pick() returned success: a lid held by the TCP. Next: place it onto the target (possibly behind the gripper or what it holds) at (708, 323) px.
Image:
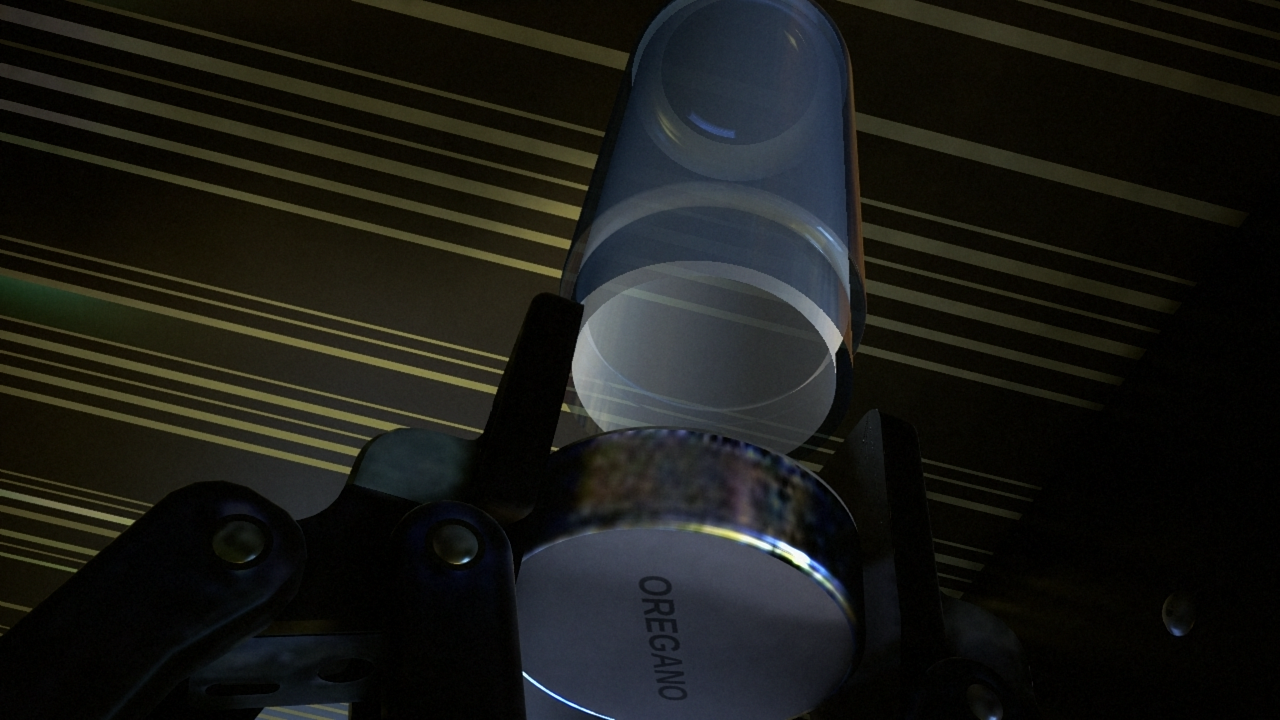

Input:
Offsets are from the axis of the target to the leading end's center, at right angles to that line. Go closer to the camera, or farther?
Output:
Closer.
